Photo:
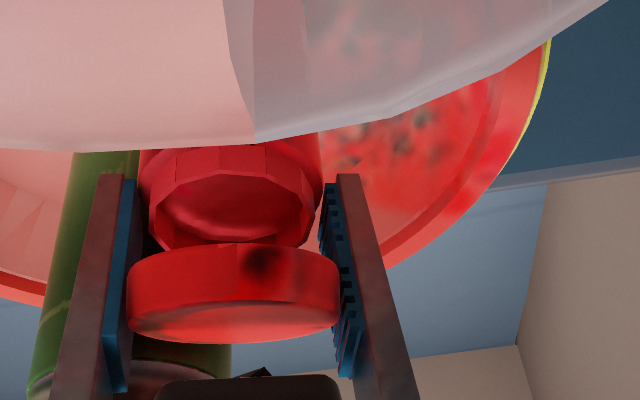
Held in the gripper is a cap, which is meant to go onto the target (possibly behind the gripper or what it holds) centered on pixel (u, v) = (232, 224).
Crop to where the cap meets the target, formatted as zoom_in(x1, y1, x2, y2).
zoom_in(120, 70, 450, 400)
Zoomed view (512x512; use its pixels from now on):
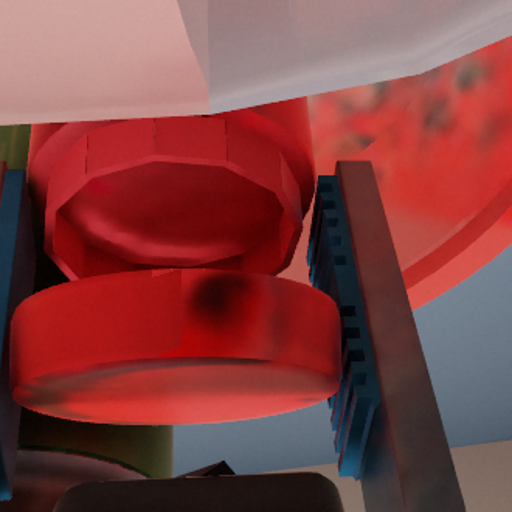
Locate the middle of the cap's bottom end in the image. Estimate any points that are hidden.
(178, 316)
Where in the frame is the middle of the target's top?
(174, 239)
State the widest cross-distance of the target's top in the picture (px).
257 px
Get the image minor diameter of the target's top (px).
153 px
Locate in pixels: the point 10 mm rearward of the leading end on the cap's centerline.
(179, 383)
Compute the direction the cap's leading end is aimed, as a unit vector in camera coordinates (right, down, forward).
[-0.05, -0.93, 0.37]
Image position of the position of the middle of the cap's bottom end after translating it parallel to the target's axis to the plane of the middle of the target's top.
(178, 225)
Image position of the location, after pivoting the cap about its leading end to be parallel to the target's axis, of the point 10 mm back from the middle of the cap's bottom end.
(179, 376)
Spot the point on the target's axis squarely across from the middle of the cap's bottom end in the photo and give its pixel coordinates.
(174, 329)
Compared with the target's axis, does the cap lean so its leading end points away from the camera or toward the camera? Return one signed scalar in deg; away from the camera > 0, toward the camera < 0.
-16
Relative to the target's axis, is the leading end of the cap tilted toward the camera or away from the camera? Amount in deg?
toward, 16°
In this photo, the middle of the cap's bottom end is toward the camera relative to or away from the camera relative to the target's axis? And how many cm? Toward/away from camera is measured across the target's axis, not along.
toward, 0.37 cm
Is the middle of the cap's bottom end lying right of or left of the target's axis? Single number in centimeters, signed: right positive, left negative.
0.06
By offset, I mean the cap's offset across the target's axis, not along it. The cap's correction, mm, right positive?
-0.6 mm
